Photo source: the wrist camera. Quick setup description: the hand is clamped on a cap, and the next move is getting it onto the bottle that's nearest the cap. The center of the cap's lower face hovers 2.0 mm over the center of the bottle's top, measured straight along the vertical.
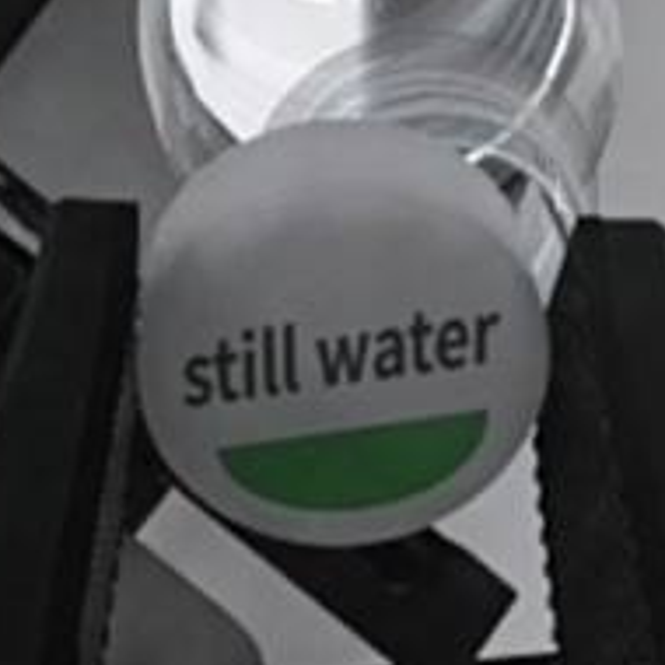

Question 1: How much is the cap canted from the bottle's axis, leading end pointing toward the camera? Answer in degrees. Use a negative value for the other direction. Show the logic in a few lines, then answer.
If it were straight, the cap would be seen about 24° from end-on
It's seen about 30° from end-on
Its tail end leans 30 - 24 = 6° away from the camera, so its leading end points toward the camera
So: 6

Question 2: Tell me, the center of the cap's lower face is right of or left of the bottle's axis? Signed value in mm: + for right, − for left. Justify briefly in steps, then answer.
Leading end at (338, 295), bottle at (442, 278)
Gap along the axis ≈ 2.0 mm
Pushed straight on, it lands at (337, 285)
Its miss has a component of 104.8 px left
Scale that way ≈ 12.25 px/mm
Offset = 104.8 / 12.25 = 8.6 mm
So: -8.6
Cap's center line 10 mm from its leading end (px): (344, 362)
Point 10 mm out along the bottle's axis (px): (455, 331)
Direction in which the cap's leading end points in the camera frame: [-0.08, -0.32, 0.94]
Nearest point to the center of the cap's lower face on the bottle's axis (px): (445, 288)
